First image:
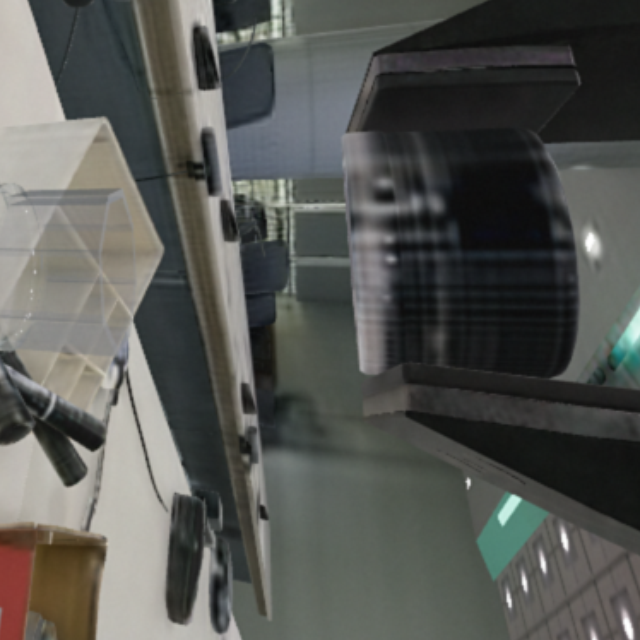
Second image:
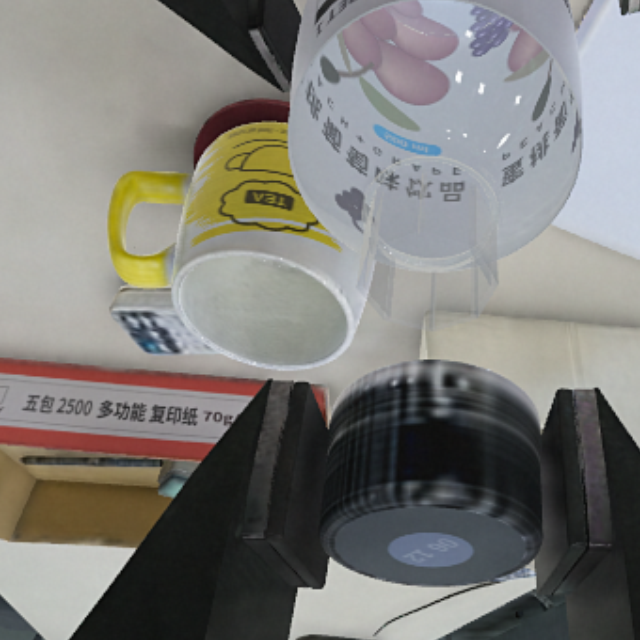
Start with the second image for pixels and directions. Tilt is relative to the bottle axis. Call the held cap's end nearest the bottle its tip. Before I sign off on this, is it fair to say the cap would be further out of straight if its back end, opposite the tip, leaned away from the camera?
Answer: No

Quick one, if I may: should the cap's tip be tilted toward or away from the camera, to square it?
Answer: Toward

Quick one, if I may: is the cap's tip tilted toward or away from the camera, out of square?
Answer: Away

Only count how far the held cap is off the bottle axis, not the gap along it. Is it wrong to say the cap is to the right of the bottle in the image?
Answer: No

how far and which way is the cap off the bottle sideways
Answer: 2.5 mm right

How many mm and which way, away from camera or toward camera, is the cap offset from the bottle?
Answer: 3.1 mm toward the camera.

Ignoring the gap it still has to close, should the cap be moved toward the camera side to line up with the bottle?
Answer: No
